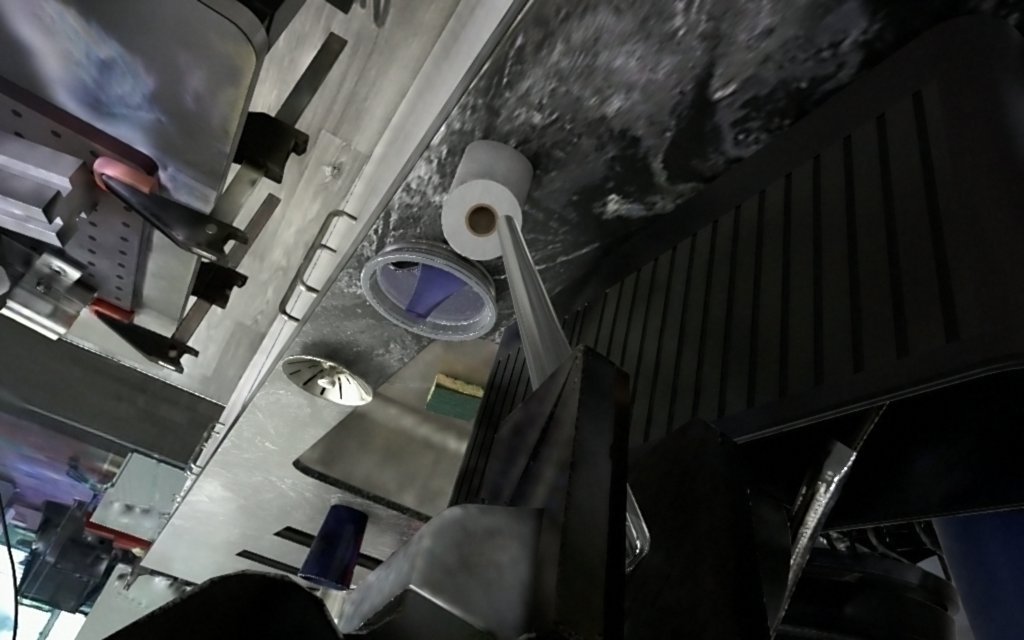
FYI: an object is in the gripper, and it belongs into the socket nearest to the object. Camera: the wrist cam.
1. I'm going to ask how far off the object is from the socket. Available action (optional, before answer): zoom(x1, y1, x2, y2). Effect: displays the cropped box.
zoom(430, 160, 570, 300)
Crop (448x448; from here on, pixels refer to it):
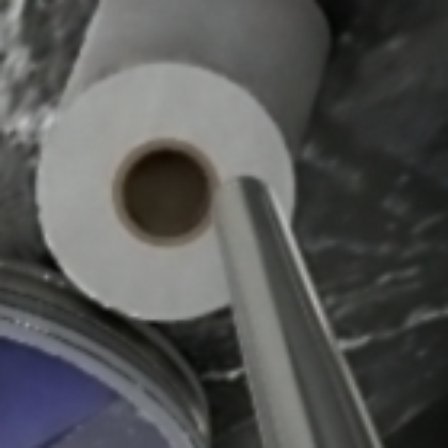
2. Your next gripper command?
Move the object 10.3 mm left and 1.1 mm toward the top of the picture. Then slide it straight in.
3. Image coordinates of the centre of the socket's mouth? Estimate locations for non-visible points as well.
(166, 193)
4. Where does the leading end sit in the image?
(244, 209)
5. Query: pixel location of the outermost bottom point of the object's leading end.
(244, 243)
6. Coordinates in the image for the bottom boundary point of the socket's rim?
(167, 238)
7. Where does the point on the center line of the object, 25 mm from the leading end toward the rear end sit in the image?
(255, 244)
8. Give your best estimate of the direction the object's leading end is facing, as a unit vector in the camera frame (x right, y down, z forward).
[-0.06, -0.31, 0.95]
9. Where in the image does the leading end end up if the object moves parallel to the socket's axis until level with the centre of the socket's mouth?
(240, 200)
